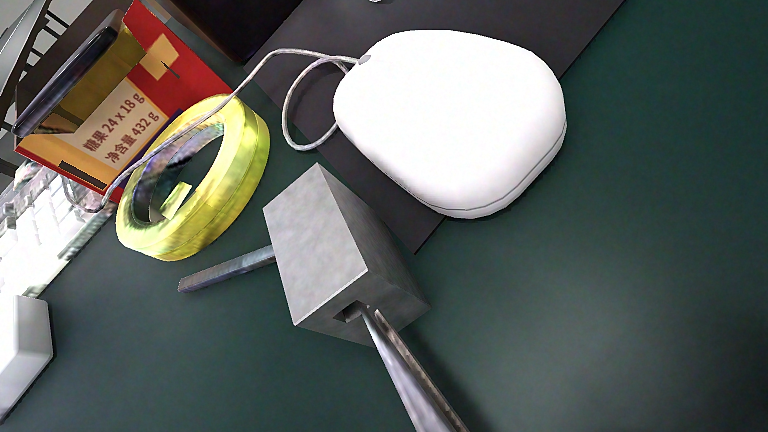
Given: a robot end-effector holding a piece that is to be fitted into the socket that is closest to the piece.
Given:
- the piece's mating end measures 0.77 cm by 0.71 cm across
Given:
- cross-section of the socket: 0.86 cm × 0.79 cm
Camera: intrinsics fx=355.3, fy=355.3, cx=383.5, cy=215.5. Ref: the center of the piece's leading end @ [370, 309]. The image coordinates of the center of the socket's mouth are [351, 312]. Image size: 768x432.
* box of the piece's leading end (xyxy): [359, 305, 380, 313]
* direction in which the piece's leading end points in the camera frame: [-0.47, -0.56, 0.68]
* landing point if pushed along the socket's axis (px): [367, 303]
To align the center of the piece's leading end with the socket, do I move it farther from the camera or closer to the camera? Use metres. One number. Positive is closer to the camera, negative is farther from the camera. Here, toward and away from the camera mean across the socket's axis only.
-0.0007
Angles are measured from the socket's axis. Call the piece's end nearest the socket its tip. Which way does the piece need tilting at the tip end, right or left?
Right
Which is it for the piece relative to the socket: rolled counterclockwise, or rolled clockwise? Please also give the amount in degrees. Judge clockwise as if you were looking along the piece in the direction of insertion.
counterclockwise, 10°
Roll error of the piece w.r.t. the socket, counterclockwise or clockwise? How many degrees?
counterclockwise, 10°
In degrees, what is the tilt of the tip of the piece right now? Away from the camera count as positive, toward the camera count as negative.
+5°
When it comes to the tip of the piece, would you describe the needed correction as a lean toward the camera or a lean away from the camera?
Toward
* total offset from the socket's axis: 0.0048 m
